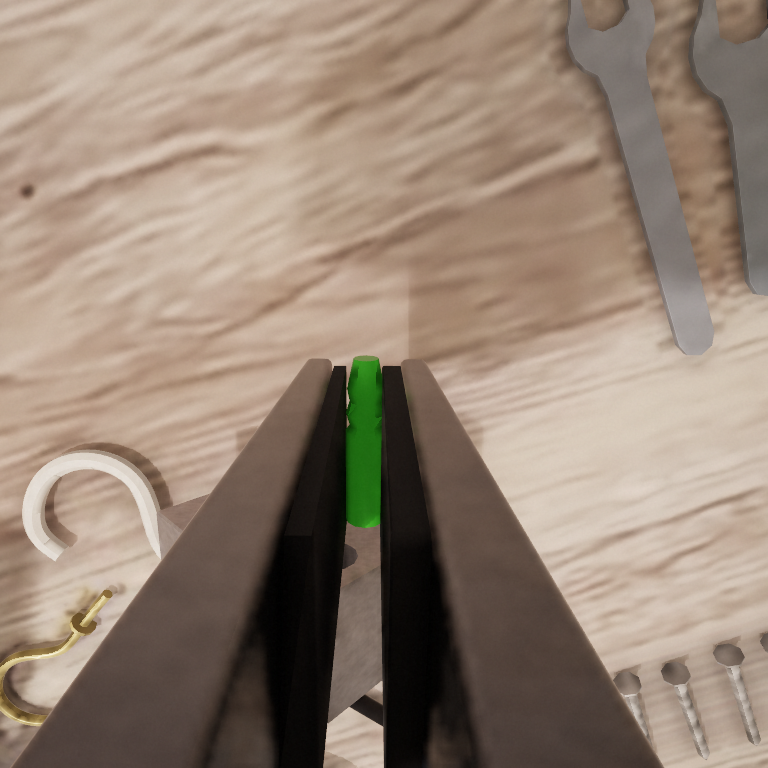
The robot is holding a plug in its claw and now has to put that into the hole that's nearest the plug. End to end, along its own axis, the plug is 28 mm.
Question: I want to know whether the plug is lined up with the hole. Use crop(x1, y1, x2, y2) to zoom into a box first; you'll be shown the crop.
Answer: crop(230, 380, 590, 740)
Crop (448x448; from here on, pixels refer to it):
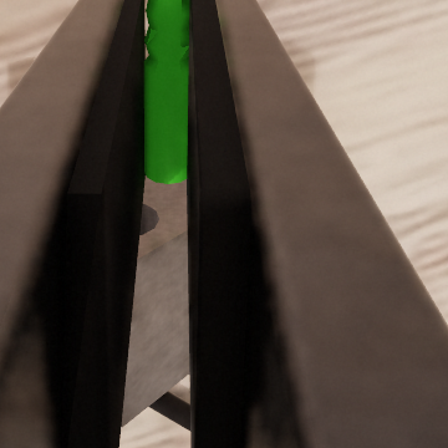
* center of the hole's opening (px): (128, 218)
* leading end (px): (168, 171)
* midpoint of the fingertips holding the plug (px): (168, 79)
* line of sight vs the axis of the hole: 57°
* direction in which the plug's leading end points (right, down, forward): [-0.01, 0.96, 0.28]
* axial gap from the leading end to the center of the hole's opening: 11.5 mm
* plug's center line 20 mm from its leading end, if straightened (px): (169, 32)
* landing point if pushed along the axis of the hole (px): (167, 244)
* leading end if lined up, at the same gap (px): (128, 149)
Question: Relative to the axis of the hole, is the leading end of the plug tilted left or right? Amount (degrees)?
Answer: 0°
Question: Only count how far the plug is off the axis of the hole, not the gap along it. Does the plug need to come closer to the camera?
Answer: No.
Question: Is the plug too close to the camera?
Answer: Yes.
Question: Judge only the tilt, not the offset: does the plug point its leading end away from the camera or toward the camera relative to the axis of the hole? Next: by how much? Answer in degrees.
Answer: away, 1°
